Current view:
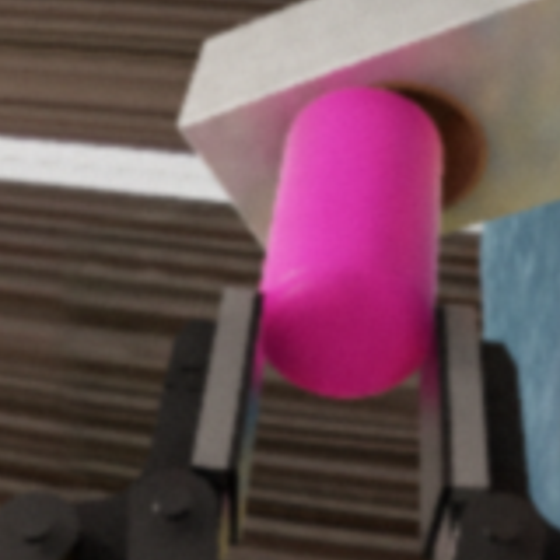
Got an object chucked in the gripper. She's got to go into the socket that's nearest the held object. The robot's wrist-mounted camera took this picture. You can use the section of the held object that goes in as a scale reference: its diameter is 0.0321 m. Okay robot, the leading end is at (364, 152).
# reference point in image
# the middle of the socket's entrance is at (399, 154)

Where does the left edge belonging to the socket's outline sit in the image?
(318, 148)
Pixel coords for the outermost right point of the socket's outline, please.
(479, 161)
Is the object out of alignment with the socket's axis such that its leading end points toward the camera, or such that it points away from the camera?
away
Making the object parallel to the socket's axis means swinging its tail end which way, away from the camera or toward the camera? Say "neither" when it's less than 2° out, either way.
away
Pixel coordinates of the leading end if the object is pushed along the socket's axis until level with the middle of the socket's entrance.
(364, 145)
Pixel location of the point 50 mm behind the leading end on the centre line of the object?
(349, 326)
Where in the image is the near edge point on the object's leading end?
(367, 85)
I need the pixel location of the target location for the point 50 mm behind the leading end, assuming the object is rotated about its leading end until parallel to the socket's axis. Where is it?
(344, 339)
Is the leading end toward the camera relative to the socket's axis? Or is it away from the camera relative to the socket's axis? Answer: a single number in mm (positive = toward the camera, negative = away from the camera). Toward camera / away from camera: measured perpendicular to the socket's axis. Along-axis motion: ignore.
+2
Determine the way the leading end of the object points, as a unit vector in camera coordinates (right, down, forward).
[0.13, -0.61, 0.78]
